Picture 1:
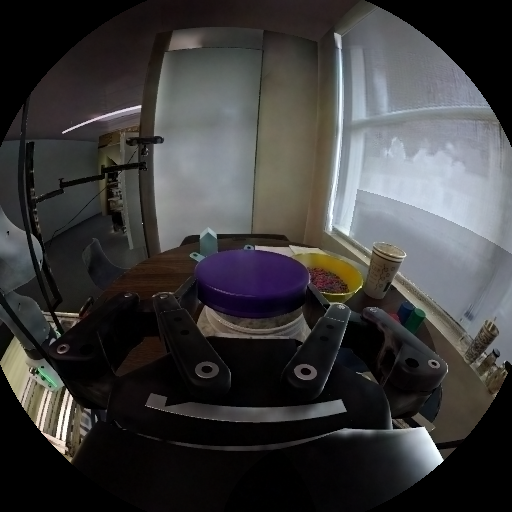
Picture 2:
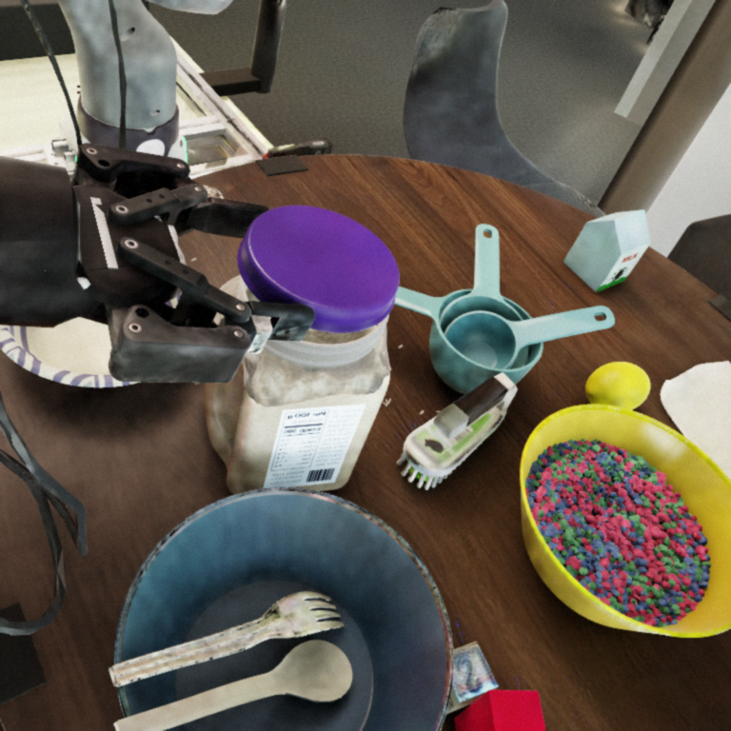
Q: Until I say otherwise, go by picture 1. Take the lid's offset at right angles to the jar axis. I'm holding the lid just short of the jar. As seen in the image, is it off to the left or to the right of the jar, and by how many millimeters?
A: To the left, 6 mm
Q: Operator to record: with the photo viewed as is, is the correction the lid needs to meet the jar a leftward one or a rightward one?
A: Rightward
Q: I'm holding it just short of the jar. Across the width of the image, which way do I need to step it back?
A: To the right.
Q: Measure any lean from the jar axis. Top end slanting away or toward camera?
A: away
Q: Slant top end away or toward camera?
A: toward
